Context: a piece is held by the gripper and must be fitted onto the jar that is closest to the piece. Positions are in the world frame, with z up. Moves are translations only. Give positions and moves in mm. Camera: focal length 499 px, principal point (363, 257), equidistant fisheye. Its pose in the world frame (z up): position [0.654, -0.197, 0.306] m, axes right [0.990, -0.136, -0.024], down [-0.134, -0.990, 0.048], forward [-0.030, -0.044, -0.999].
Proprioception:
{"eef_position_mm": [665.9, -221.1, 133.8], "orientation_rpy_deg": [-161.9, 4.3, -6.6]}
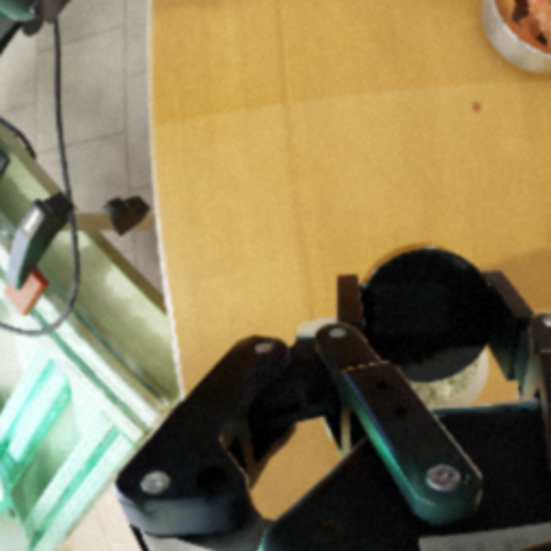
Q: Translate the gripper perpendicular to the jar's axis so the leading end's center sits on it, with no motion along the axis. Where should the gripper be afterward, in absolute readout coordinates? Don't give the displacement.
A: [668.8, -245.4, 133.8]
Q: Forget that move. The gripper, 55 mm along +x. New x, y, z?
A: [720.9, -221.1, 133.8]
